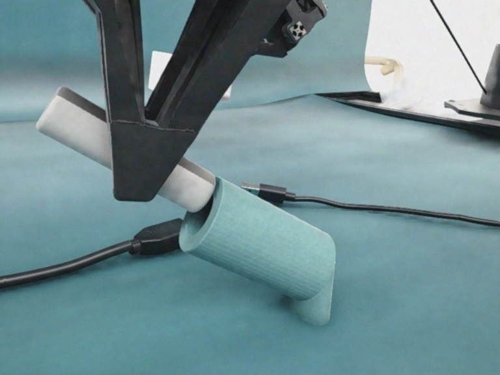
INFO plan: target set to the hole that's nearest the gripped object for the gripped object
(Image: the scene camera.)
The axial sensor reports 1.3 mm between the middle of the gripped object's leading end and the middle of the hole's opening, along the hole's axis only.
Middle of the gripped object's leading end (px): (204, 194)
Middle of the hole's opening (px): (200, 213)
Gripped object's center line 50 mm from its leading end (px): (74, 121)
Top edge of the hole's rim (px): (211, 190)
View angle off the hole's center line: 70°
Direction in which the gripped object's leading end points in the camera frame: [0.77, 0.46, 0.44]

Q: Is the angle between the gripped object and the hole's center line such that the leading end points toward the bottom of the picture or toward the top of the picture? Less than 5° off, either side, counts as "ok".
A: ok

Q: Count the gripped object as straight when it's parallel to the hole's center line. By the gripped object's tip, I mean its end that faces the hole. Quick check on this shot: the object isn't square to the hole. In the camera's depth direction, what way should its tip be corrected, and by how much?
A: Toward the camera, 2°

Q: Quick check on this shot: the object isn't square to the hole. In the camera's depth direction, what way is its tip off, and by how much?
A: Away from the camera, 2°
